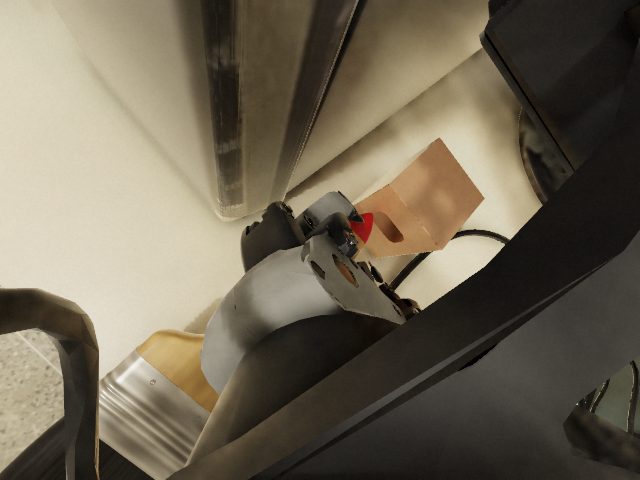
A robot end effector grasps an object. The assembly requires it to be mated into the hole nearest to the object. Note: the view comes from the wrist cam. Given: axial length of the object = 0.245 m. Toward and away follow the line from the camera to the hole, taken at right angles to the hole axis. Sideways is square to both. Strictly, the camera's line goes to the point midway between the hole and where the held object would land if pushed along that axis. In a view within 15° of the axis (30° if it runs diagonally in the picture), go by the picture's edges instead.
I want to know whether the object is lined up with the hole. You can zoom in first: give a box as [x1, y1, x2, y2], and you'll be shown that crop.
[330, 170, 440, 280]
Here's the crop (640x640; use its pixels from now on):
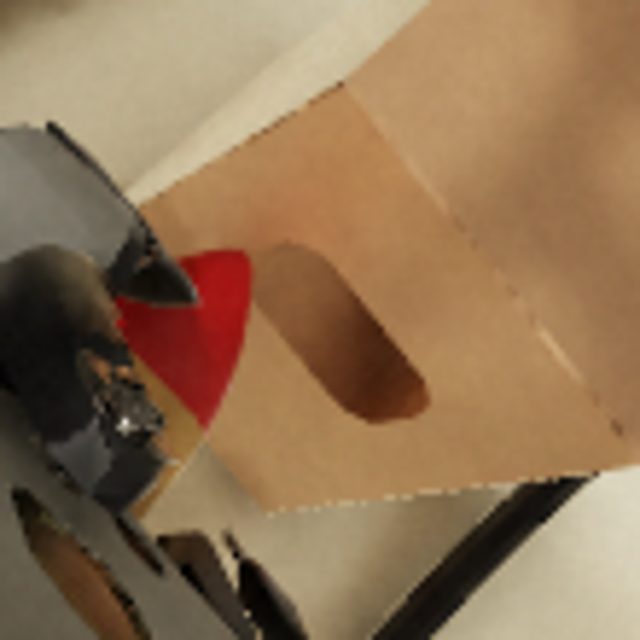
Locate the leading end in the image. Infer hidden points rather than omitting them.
[241, 256]
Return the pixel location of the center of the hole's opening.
[331, 335]
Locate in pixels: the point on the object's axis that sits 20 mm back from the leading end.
[152, 357]
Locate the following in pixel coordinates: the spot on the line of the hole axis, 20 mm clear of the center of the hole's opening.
[236, 432]
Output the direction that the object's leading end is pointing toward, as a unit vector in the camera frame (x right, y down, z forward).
[0.64, -0.69, 0.33]
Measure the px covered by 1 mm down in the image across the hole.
7.6
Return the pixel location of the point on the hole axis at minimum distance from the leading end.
[327, 339]
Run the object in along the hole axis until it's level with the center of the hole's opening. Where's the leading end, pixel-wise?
[245, 251]
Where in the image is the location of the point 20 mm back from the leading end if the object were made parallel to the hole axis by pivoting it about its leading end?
[143, 349]
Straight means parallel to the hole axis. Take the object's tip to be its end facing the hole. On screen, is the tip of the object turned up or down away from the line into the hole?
up
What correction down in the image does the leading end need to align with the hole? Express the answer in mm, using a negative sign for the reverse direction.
15.9
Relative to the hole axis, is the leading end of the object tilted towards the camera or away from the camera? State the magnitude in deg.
0 degrees
